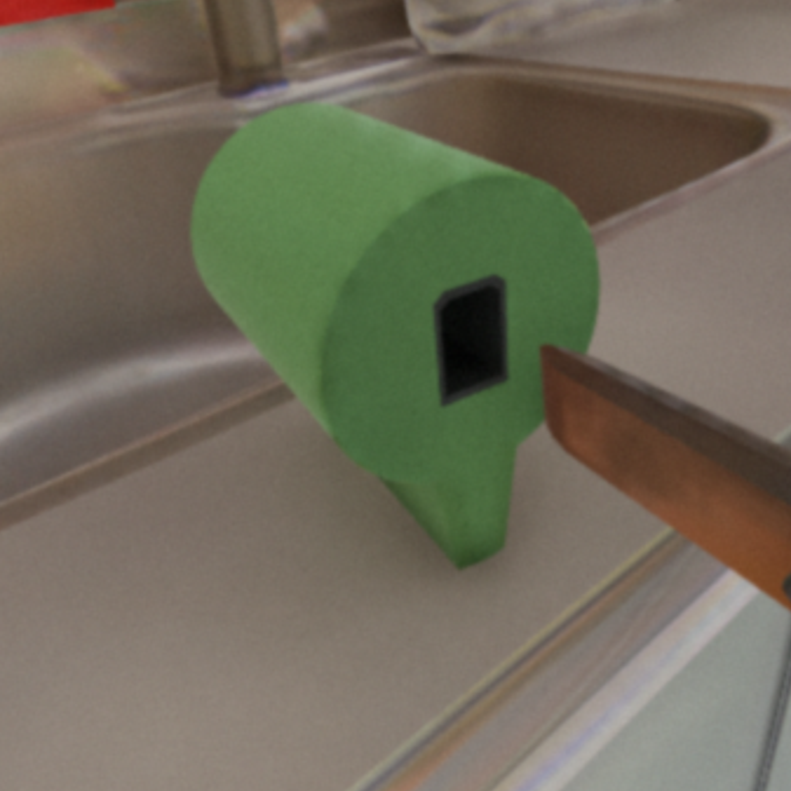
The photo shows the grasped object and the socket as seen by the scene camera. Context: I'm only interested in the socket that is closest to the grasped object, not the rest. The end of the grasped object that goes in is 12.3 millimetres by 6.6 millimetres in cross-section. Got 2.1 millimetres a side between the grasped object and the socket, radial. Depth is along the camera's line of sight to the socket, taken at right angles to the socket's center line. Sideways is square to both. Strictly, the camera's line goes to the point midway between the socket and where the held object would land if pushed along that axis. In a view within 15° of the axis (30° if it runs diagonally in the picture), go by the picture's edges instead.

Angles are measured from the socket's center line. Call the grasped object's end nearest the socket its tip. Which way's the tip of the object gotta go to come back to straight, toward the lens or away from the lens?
Toward
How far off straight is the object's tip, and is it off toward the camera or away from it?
5°, away from the camera
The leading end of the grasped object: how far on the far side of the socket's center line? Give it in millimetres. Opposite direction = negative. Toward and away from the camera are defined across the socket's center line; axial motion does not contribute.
-2.7
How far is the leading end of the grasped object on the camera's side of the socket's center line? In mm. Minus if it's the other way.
2.7
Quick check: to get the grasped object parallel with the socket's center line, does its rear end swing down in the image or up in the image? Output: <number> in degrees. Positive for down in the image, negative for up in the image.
3
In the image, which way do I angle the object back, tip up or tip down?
Tip up
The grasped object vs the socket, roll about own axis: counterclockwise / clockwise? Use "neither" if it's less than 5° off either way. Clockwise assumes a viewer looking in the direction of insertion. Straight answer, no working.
neither
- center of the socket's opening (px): [472, 340]
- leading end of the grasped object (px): [541, 381]
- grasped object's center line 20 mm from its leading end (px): [653, 445]
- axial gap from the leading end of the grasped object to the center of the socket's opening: 18.3 mm
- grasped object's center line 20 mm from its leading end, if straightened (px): [654, 459]
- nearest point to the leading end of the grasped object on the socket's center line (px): [549, 394]
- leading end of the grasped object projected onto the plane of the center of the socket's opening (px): [465, 328]
